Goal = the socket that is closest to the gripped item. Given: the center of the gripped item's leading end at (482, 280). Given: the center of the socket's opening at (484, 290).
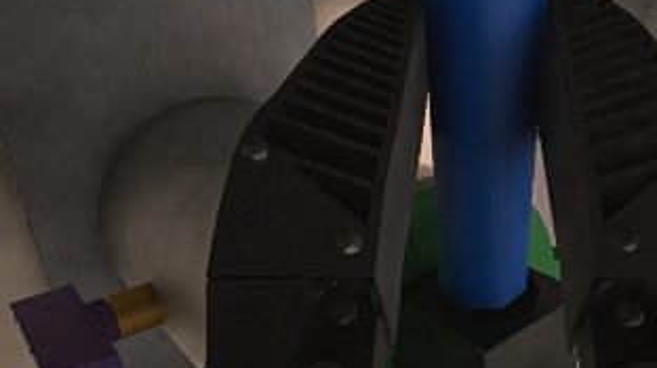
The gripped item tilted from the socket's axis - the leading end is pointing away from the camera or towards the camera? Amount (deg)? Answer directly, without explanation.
15° away
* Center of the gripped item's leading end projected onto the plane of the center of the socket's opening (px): (482, 296)
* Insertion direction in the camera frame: [0.00, 0.91, 0.41]
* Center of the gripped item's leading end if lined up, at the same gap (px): (484, 275)
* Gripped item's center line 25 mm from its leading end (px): (483, 206)
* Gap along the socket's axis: 5 mm
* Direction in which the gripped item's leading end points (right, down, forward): [0.01, 0.77, 0.63]
